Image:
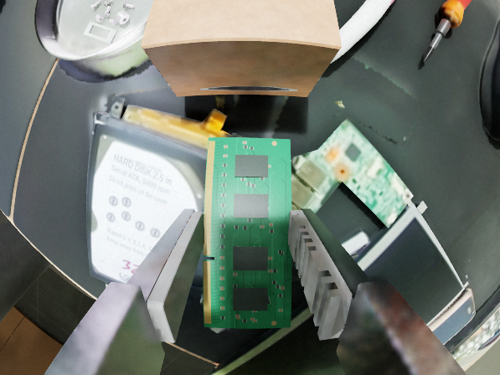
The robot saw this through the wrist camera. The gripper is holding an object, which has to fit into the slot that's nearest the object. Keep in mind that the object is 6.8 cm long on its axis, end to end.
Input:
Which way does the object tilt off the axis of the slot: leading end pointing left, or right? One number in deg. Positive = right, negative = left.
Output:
+1
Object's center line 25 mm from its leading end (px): (247, 206)
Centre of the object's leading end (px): (249, 138)
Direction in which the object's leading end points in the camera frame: [0.01, -0.99, 0.16]
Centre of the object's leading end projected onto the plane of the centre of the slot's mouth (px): (250, 88)
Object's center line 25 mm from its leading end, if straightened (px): (249, 206)
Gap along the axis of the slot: 19.9 mm

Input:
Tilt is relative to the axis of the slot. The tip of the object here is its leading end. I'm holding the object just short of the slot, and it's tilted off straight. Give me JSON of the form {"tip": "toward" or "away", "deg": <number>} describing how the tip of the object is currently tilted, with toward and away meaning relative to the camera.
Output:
{"tip": "away", "deg": 12}

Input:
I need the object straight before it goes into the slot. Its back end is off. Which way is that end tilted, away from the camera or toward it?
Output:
Toward the camera.
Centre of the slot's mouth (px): (248, 88)
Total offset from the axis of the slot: 0.6 mm
